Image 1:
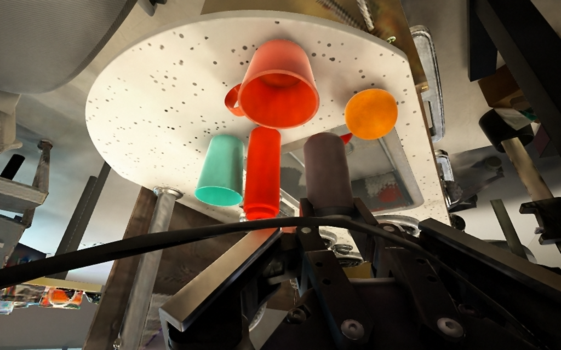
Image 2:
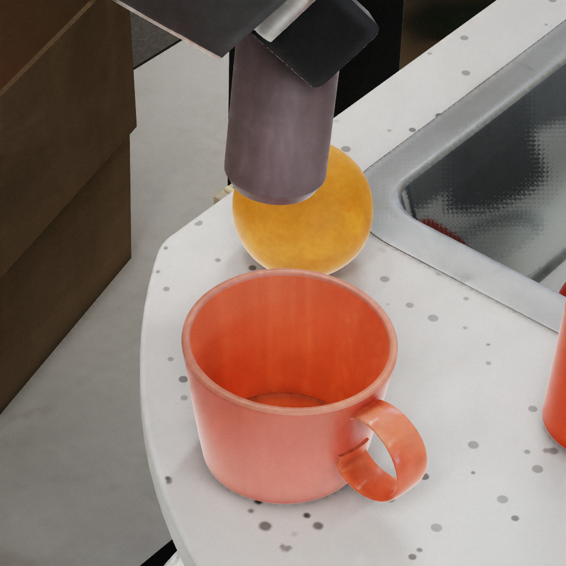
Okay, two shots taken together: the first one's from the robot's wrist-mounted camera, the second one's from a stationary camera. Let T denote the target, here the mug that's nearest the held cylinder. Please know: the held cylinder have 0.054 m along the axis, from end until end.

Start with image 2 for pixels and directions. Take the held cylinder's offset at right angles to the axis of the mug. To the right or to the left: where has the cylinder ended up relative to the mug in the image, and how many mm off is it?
To the left, 6 mm
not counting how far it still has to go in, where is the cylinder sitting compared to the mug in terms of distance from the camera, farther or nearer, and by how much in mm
farther, 31 mm
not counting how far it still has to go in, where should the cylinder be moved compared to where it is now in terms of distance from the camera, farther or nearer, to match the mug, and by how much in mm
nearer, 31 mm
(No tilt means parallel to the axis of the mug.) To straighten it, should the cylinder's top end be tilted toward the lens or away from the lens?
Toward the lens, 6 degrees.
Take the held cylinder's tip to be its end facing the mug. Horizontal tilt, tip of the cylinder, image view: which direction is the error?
Left
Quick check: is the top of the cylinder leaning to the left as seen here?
No.
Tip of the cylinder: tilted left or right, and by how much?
Left by 3°
